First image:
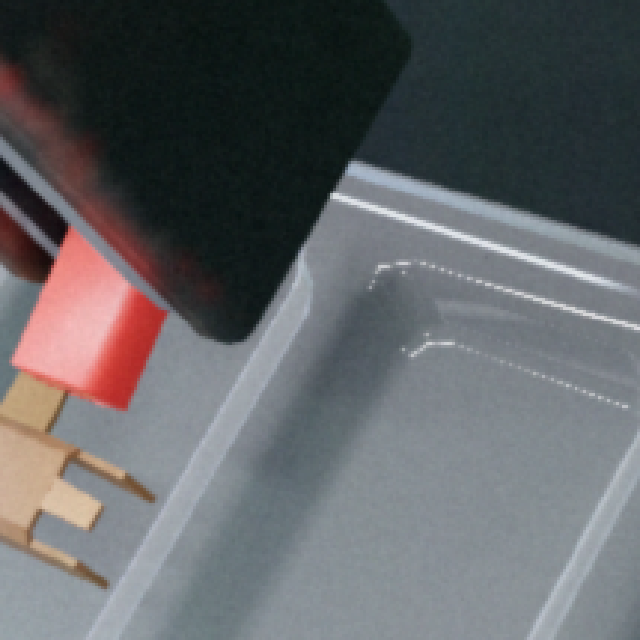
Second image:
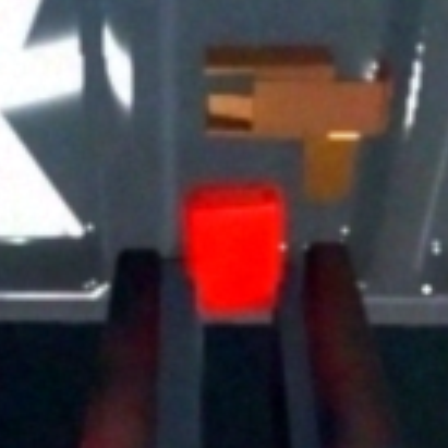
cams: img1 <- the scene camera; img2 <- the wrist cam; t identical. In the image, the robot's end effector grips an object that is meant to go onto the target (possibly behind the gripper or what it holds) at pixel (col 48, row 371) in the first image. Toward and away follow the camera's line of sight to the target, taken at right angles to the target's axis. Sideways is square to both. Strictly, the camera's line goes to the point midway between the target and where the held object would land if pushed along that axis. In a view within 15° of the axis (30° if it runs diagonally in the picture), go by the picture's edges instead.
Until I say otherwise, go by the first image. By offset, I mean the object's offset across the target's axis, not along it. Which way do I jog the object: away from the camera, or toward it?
away
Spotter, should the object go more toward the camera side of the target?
No
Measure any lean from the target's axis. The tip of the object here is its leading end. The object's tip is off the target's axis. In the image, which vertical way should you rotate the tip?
Down
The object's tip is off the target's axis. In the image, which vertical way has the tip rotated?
Up
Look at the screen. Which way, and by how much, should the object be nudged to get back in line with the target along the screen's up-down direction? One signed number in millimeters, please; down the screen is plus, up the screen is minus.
+5.6 mm
